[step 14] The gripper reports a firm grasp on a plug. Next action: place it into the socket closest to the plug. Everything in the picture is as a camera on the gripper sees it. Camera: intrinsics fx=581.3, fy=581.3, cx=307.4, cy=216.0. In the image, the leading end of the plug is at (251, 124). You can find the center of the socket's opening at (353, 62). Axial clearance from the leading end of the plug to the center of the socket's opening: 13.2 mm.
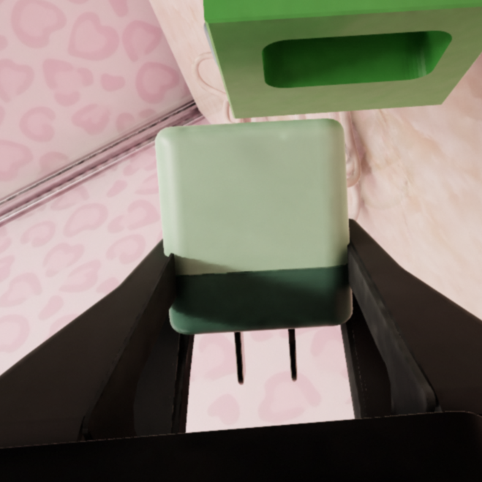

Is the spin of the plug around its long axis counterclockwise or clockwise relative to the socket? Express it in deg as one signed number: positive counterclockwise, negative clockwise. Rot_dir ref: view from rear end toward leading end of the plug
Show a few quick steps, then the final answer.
Across its leading end, its midline runs from (164, 129) to (338, 119)
Matched to the socket, that would run from (164, 128) to (338, 119)
So it's rolled about 2° counterclockwise
Final answer: 2
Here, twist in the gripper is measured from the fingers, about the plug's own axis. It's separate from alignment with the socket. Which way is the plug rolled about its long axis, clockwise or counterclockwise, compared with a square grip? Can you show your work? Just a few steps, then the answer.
Across its leading end, its midline runs from (164, 129) to (338, 119)
Square in the fingers, that would run from (164, 128) to (338, 119)
So it's rolled about 2° counterclockwise
Final answer: Counterclockwise
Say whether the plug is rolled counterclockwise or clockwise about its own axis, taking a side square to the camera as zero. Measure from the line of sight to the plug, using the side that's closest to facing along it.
Counterclockwise
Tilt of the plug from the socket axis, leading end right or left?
Right
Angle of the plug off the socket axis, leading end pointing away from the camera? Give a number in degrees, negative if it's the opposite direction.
-15
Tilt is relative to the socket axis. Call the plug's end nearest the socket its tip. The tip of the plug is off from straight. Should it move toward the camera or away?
away
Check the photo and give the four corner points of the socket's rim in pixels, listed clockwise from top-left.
(260, 41), (458, 29), (427, 78), (265, 89)
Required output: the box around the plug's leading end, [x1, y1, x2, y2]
[151, 116, 343, 130]
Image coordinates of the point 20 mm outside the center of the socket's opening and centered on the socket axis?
(361, 144)
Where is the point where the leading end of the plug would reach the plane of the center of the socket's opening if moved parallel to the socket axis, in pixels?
(248, 70)
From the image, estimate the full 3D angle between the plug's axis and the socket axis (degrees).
15 degrees
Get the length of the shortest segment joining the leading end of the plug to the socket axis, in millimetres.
24.7 mm
